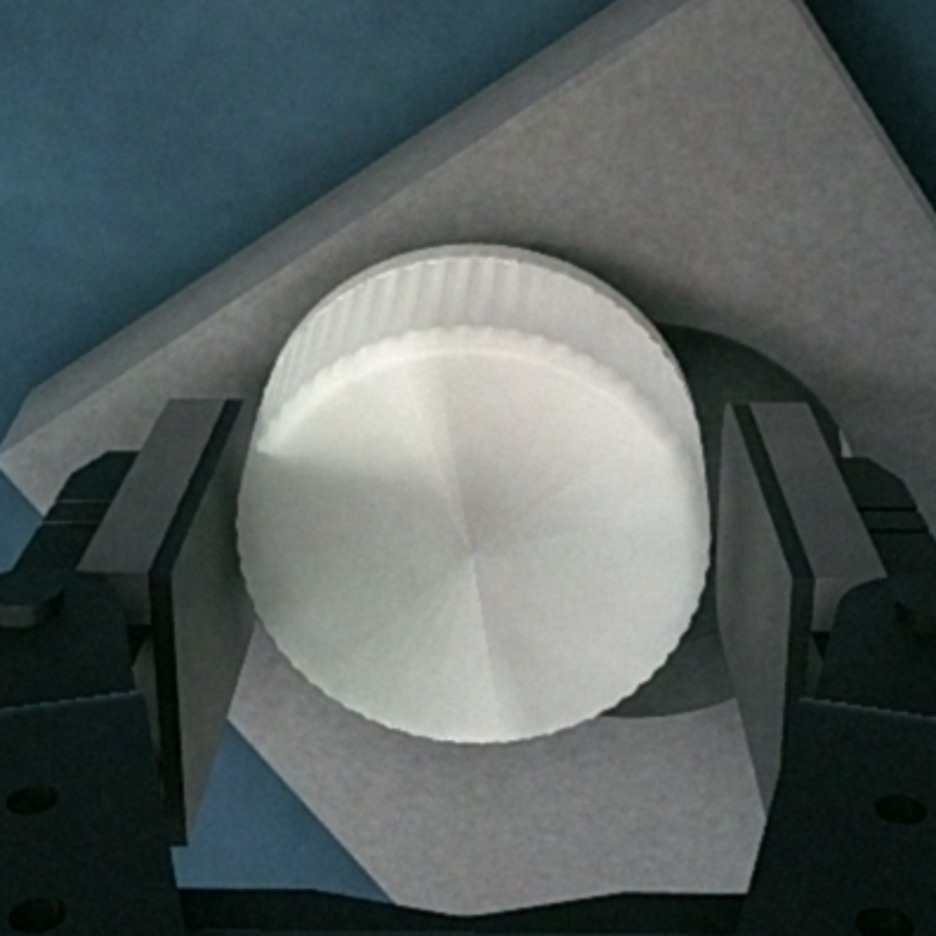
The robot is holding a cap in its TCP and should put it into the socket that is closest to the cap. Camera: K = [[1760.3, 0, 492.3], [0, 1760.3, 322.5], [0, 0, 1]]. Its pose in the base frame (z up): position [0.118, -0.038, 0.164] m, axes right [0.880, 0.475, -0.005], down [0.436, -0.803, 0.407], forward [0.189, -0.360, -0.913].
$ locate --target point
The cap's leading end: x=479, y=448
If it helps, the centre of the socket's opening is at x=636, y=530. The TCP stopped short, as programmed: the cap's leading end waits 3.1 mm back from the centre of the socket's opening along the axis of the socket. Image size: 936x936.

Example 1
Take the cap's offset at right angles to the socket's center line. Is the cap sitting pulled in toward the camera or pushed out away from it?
Pulled in toward the camera, 11.6 mm.
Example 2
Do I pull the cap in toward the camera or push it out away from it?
Push it out away from the camera, 11.6 mm.
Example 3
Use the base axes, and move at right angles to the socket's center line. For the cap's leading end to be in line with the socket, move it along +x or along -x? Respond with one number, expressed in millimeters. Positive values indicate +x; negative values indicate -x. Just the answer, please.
18.4
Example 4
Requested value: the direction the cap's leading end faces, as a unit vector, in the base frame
[0.01, 0.00, -1.00]
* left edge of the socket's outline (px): x=408, y=543
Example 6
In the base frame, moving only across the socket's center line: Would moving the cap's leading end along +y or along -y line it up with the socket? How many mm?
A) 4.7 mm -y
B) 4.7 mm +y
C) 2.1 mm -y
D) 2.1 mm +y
C
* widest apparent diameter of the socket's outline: 452 px
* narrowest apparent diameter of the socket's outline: 393 px
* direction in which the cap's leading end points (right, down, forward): [0.02, -0.40, 0.92]
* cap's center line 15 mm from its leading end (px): x=475, y=530
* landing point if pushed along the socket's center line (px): x=479, y=433
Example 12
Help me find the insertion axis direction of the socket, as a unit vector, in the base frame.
[0.00, 0.00, -1.00]
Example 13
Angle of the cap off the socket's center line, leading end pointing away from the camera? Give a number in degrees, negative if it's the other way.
1
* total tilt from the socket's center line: 1°
